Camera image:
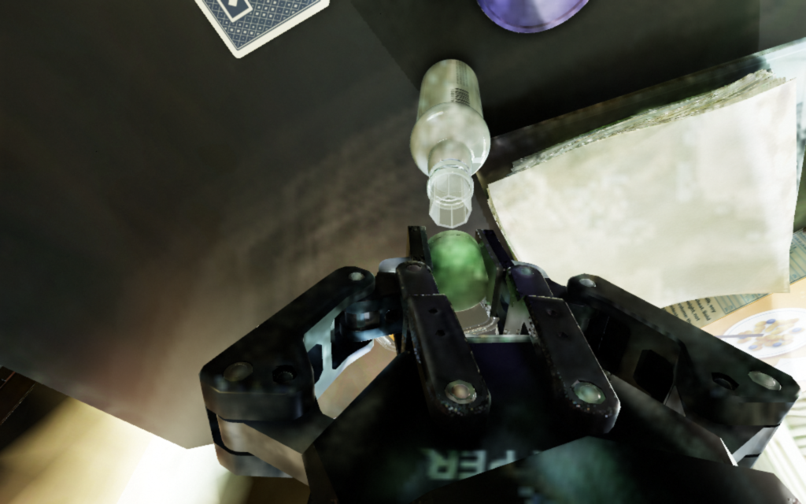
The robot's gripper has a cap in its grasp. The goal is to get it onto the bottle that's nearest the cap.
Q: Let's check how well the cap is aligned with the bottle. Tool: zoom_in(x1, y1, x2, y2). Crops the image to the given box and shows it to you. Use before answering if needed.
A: zoom_in(310, 150, 510, 350)
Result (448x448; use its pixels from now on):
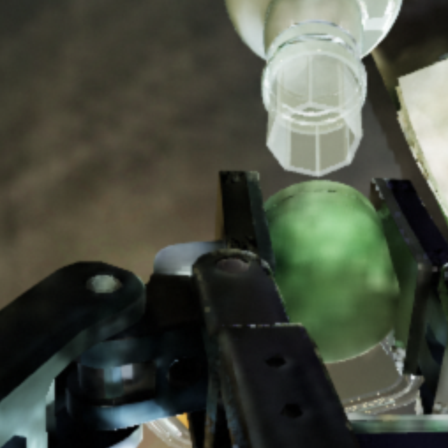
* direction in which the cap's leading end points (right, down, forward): [-0.02, -0.60, 0.80]
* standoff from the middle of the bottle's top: 31.3 mm
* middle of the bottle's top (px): [314, 140]
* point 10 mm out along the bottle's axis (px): [314, 169]
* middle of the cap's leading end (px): [314, 234]
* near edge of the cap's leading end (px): [313, 179]
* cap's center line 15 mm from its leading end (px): [323, 284]
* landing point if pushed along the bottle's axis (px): [313, 134]
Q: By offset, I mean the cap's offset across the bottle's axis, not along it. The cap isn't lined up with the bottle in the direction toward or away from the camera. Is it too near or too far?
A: Too near
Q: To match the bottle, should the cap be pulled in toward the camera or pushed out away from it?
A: Pushed out
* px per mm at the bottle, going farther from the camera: 3.7
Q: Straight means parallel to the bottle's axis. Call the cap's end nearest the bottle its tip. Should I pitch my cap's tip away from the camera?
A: No.
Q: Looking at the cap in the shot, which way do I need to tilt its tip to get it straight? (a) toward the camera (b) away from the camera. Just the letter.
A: a
